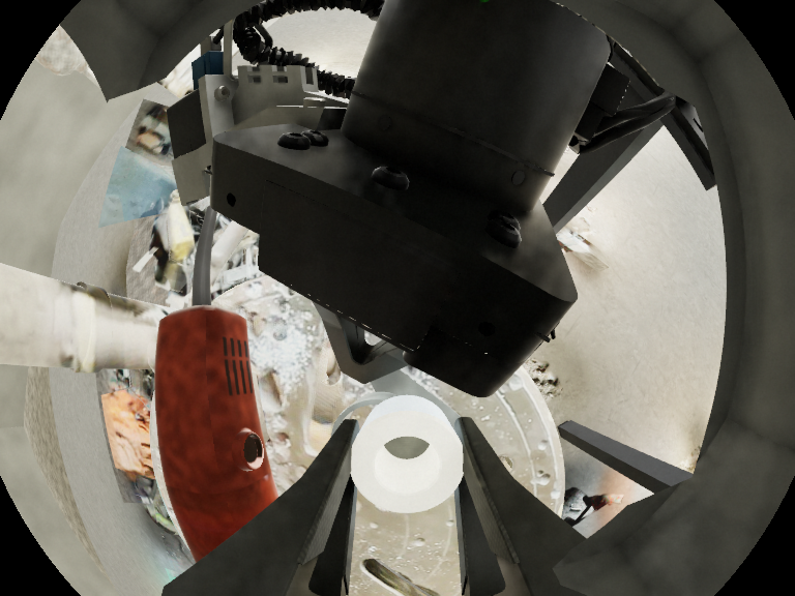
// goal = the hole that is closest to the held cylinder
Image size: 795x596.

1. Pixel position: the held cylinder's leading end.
(406, 436)
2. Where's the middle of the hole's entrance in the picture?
(377, 445)
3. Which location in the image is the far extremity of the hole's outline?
(364, 480)
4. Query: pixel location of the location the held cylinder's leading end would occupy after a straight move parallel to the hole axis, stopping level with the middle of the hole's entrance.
(406, 435)
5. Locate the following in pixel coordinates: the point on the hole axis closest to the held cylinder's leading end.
(376, 446)
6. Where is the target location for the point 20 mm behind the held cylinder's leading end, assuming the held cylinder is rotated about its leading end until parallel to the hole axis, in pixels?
(403, 453)
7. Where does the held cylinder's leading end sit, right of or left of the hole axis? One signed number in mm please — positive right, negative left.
9.9
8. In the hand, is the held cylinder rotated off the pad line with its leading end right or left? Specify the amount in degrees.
0 degrees
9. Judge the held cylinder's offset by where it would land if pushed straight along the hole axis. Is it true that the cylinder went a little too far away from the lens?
No
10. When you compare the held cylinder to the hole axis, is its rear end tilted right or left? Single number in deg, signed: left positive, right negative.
-3
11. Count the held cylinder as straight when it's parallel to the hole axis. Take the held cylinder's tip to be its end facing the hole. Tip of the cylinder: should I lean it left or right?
Right.
